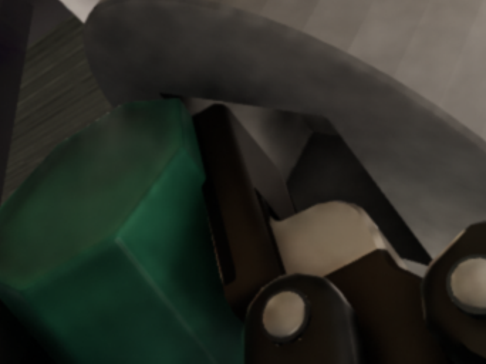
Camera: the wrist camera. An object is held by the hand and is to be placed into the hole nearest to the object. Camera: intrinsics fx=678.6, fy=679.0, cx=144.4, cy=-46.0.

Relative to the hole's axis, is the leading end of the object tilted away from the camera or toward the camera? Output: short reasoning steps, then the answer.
If it were straight, the object would be seen about 74° from end-on
It's seen about 65° from end-on
Its back end leans 74 - 65 = 9° toward the camera, so its leading end points away from the camera
Final answer: away

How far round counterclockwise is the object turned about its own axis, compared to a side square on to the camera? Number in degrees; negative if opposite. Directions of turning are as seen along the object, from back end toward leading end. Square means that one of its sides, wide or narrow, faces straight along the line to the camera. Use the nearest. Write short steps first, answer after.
Across its leading end, its midline runs from [150, 98] to [272, 263]
Square to the camera, that would run from [125, 113] to [309, 259]
So it's rolled about 34° clockwise
Final answer: -34

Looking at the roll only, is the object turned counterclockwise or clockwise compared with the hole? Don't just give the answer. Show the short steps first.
Across its leading end, its midline runs from [150, 98] to [272, 263]
Matched to the hole, that would run from [159, 98] to [262, 260]
So it's rolled about 7° counterclockwise
Final answer: counterclockwise

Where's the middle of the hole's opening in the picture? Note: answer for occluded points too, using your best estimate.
[291, 175]

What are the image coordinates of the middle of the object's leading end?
[213, 183]

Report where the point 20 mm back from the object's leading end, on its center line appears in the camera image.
[146, 278]

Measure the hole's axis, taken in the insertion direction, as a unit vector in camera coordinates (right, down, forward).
[0.54, -0.69, 0.48]

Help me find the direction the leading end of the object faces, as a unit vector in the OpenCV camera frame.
[0.59, -0.56, 0.57]

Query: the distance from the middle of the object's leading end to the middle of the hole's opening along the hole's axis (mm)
9.0

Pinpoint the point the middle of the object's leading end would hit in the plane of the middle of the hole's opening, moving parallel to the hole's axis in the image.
[238, 141]

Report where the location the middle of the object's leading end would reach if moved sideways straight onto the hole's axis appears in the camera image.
[268, 219]

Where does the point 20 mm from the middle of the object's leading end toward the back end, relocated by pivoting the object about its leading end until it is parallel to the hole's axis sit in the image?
[152, 288]
